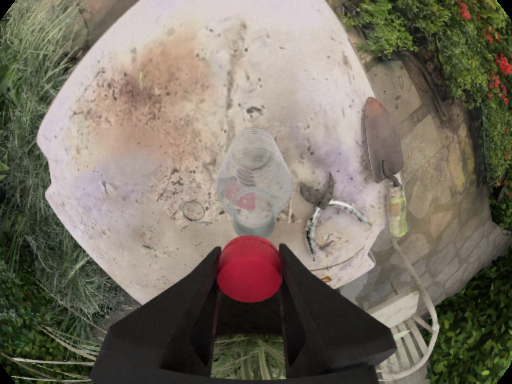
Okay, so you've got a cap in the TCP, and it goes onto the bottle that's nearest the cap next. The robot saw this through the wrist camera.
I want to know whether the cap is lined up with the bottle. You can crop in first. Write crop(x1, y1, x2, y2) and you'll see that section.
crop(190, 190, 310, 310)
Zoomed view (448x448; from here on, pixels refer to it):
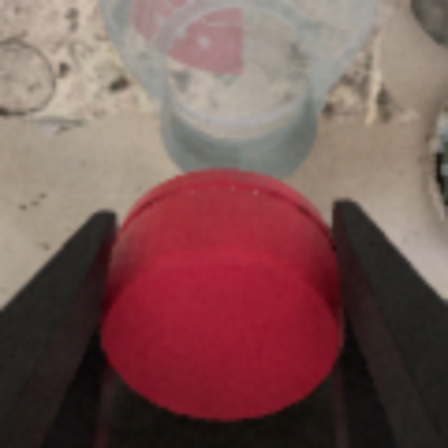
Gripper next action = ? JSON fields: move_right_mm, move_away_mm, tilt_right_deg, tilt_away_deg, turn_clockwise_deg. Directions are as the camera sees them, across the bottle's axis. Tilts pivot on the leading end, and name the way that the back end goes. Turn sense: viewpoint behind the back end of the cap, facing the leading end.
{"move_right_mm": 1.9, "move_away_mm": -9.2, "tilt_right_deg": 1, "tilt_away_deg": 5, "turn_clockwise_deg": 0}
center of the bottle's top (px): [238, 129]
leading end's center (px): [224, 260]
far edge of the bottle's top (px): [237, 191]
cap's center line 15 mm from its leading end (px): [221, 331]
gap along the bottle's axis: 20 mm
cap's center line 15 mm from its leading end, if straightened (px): [223, 338]
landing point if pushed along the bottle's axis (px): [226, 175]
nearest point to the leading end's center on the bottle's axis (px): [238, 212]
